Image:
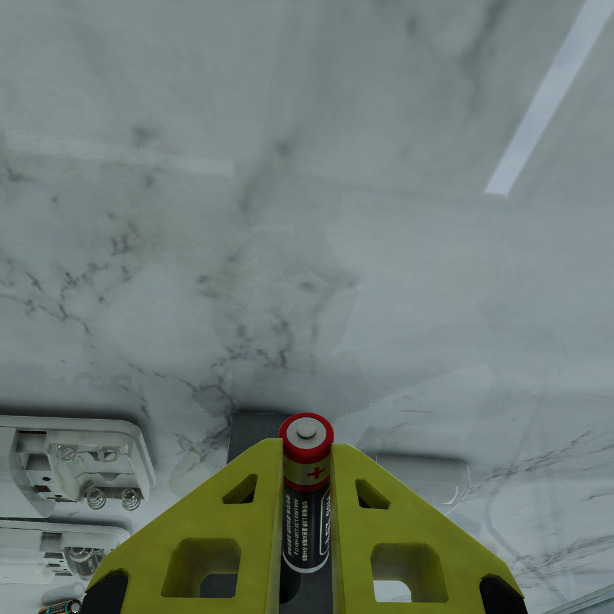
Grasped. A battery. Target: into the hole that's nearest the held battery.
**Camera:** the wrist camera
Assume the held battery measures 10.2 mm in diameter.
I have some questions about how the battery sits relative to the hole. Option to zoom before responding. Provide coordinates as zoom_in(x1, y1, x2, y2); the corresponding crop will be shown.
zoom_in(180, 424, 370, 614)
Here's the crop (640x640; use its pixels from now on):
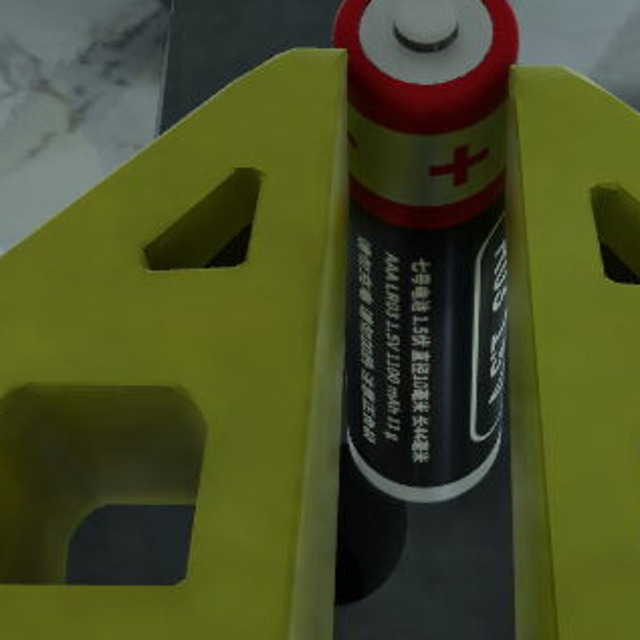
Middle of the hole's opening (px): (329, 522)
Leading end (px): (424, 436)
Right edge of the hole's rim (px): (407, 524)
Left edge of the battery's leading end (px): (347, 439)
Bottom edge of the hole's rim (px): (327, 606)
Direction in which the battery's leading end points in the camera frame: [0.00, 0.75, 0.66]
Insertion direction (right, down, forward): [-0.15, 0.54, 0.83]
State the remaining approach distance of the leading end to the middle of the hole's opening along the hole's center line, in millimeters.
Can't tell exactly when looking along the axis: probably 12 to 32 mm. A side view would help.
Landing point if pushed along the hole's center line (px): (370, 526)
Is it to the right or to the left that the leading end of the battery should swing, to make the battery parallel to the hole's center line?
Left
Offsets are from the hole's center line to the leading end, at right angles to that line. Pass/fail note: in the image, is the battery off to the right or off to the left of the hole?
Off to the right
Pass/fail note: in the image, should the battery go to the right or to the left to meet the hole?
To the left
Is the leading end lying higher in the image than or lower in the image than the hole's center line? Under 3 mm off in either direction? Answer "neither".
neither
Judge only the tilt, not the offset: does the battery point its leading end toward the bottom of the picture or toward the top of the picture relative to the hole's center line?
Down
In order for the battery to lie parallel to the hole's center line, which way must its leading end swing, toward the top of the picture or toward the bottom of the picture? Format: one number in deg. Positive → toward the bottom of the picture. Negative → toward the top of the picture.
-15
